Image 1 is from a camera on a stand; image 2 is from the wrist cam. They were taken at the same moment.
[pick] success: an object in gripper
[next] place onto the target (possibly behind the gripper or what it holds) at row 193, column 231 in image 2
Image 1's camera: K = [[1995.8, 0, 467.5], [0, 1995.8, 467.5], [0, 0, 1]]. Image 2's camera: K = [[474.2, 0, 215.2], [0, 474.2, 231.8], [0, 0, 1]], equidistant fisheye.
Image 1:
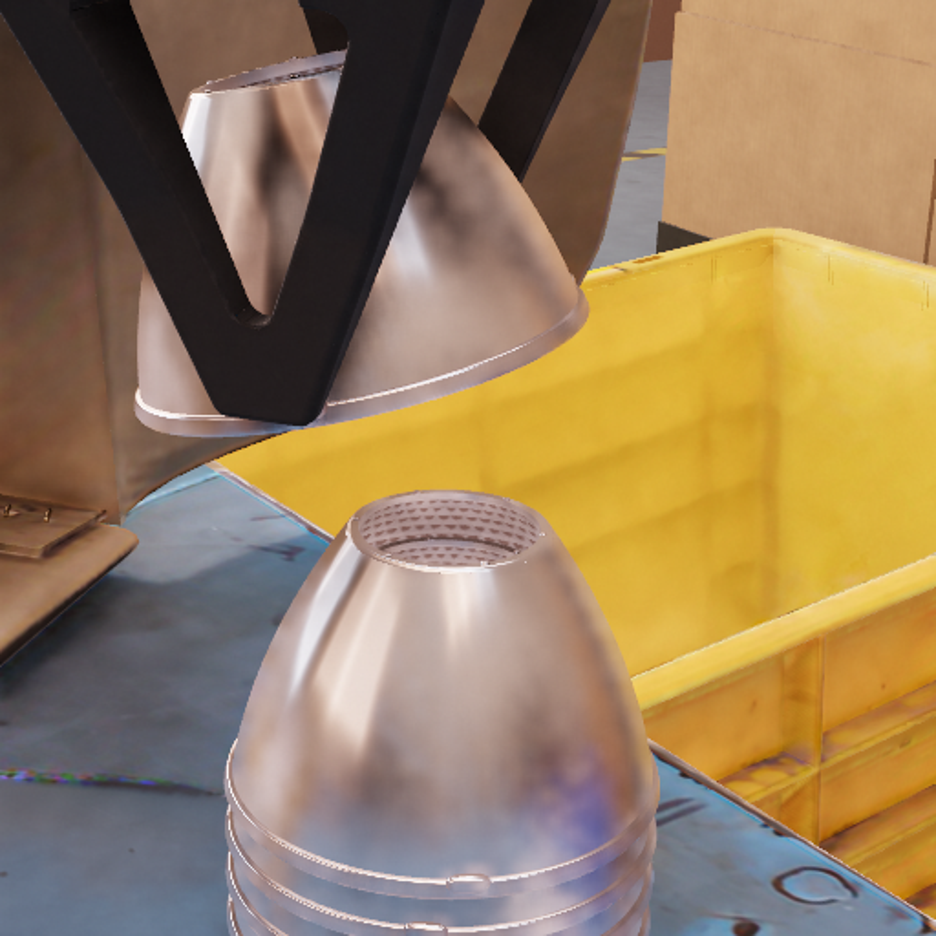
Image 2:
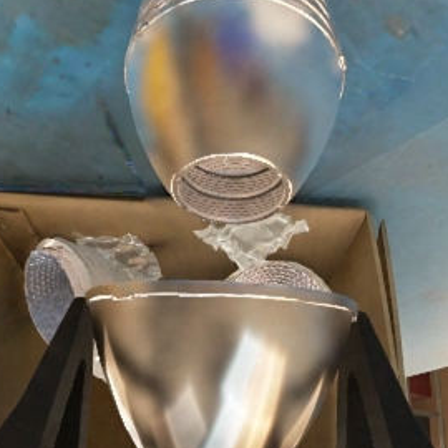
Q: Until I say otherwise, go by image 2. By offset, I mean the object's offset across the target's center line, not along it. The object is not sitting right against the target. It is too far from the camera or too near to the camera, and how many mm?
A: Too far from the camera, by 15.0 mm.

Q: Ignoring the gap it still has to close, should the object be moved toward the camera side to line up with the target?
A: Yes

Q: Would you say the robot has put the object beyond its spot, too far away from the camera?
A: Yes

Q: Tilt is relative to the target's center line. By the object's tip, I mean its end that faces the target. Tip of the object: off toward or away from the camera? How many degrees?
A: Toward, 14.3°

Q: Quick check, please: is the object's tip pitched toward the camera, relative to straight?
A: Yes

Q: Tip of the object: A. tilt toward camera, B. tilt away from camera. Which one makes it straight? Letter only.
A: B

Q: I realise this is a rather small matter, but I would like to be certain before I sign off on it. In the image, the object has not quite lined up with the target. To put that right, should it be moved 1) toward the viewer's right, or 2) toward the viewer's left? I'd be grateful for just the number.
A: 1

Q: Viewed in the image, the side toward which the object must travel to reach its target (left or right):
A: Right

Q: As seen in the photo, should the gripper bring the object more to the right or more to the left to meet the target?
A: It should bring it more to the right.
